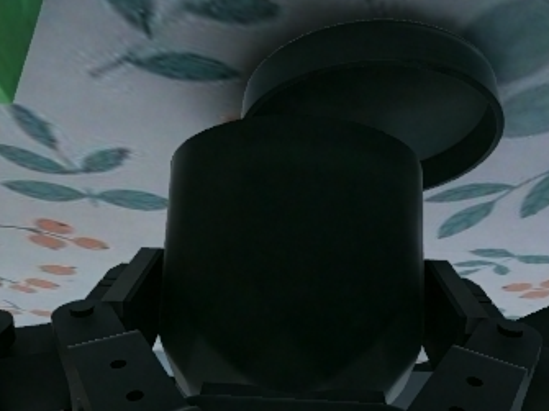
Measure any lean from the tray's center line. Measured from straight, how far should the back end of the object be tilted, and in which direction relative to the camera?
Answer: 2°, toward the camera
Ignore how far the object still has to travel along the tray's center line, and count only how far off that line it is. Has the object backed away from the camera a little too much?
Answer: No
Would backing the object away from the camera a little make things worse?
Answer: No
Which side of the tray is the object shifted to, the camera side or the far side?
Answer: The camera side, 5 mm.
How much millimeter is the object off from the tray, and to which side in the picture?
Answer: 23 mm to the left
